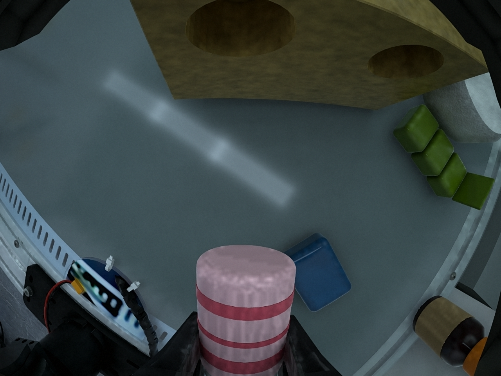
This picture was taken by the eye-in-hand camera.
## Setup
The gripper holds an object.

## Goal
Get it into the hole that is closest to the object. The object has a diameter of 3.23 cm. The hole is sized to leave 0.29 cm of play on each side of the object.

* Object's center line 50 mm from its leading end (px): (241, 367)
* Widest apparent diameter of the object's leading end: 98 px
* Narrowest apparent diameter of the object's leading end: 35 px
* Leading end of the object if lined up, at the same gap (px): (246, 257)
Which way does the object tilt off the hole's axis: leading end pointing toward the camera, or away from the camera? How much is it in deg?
Toward, 1°
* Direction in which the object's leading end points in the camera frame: [0.05, -1.00, -0.07]
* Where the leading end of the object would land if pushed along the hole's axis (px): (241, 31)
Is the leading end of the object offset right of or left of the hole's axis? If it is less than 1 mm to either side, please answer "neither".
neither
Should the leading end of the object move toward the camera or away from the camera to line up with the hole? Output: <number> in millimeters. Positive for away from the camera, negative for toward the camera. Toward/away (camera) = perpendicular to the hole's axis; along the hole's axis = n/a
0.2
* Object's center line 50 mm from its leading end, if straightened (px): (250, 368)
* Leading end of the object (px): (246, 257)
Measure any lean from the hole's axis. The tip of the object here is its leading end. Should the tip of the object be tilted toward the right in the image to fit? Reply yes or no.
no
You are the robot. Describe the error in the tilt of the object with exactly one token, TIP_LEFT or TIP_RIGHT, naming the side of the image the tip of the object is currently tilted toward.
TIP_RIGHT
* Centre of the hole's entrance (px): (240, 31)
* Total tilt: 5°
